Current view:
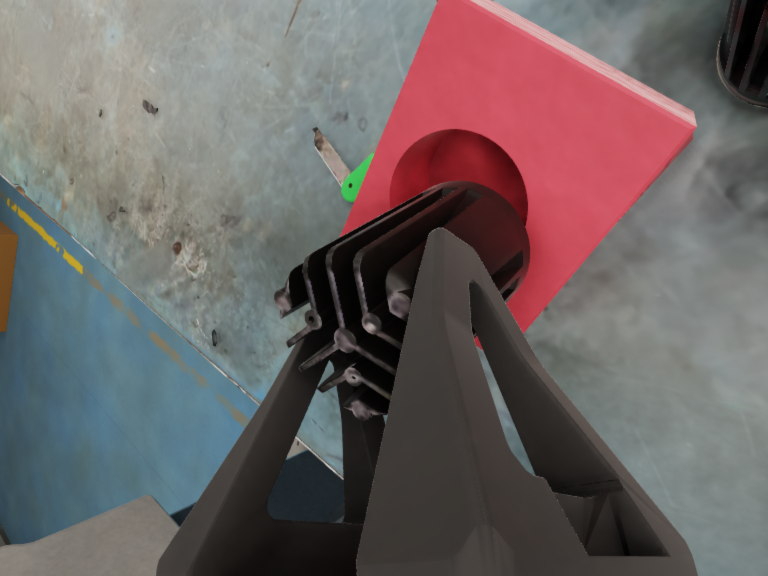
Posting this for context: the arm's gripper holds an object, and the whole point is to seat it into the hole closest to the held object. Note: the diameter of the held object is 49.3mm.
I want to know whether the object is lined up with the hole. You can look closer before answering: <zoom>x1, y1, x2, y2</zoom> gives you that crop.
<zoom>280, 0, 660, 380</zoom>
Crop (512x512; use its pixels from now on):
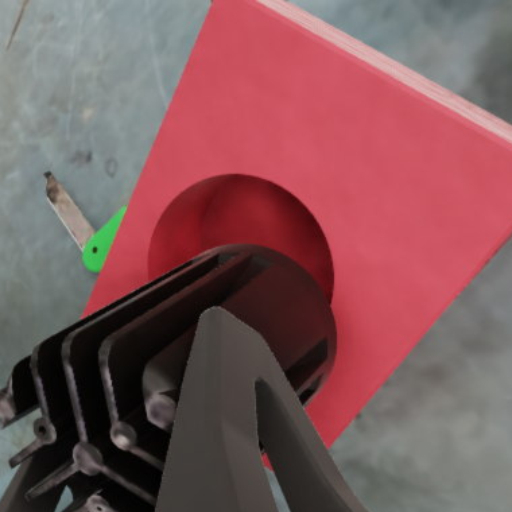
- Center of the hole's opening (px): (233, 277)
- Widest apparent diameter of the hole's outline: 199 px
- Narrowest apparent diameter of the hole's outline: 182 px
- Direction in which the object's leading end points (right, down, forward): [0.50, -0.35, 0.79]
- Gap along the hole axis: 4 mm
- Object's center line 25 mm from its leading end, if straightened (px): (205, 368)
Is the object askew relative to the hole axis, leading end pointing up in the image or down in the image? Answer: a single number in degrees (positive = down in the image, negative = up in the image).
1.6
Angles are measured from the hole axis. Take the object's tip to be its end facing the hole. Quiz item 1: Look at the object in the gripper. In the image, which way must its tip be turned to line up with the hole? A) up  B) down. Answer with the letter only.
A
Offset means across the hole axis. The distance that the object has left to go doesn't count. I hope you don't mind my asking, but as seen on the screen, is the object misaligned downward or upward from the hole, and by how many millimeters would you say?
Downward, 14 mm
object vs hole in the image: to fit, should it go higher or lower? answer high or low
high
